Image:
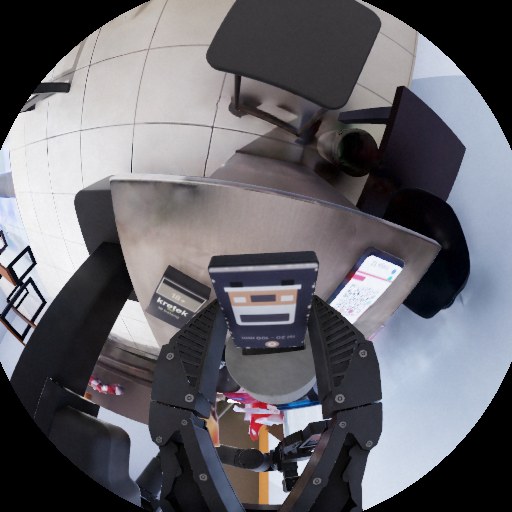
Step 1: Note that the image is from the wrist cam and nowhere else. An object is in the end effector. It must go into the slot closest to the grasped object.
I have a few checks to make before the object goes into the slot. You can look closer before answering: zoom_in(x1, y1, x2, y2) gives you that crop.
zoom_in(190, 220, 350, 380)
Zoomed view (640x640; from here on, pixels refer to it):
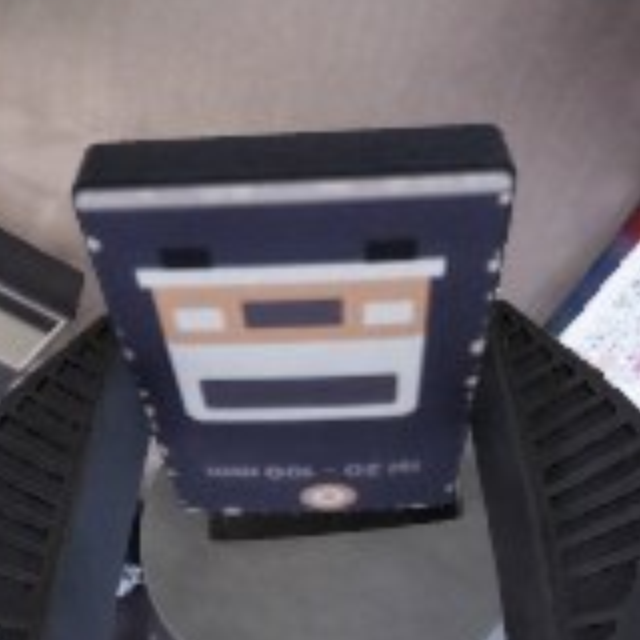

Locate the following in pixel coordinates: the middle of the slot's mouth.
x=334, y=512

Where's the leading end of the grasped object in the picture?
x=316, y=495

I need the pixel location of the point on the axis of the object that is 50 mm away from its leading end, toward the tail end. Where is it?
x=306, y=364

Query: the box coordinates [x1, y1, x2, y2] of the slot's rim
[208, 476, 464, 542]

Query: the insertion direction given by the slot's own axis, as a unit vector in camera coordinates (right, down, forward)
[0.18, 0.79, 0.58]

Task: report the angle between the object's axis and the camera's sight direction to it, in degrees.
26.8 deg

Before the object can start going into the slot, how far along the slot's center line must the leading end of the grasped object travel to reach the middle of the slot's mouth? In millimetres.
16 mm

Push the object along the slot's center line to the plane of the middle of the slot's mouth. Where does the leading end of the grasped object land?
x=325, y=524

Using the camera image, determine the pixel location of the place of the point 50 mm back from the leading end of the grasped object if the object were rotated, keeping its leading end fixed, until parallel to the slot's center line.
x=277, y=365

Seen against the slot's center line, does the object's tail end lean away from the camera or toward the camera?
toward

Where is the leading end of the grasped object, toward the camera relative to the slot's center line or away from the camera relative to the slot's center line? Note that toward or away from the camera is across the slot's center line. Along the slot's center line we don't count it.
toward

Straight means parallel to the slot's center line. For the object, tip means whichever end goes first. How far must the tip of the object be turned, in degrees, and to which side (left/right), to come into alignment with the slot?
5.5 degrees, right

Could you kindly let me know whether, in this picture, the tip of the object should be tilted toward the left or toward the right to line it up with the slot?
The tip should be tilted toward the right.
